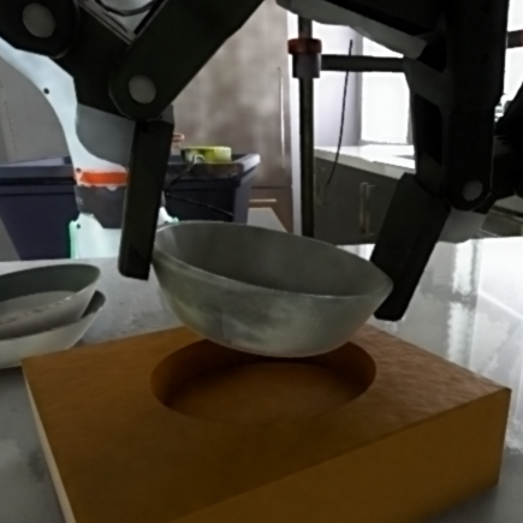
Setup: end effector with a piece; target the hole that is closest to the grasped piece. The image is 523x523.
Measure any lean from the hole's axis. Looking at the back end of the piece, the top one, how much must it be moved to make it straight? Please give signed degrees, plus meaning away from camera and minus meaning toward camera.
+2°

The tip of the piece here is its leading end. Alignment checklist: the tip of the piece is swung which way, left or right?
left

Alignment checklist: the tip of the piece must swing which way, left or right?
right

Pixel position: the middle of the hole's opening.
(265, 367)

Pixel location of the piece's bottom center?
(260, 327)

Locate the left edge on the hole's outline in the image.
(150, 374)

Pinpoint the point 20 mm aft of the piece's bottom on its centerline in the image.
(272, 261)

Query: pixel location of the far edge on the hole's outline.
(263, 329)

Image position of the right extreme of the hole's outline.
(374, 361)

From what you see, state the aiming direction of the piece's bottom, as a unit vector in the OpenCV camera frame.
[-0.22, 0.89, 0.39]

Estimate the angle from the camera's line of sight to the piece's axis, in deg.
69°

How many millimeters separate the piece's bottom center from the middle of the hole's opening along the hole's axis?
13.3 mm

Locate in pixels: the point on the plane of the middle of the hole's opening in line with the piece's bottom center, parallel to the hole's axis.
(262, 368)
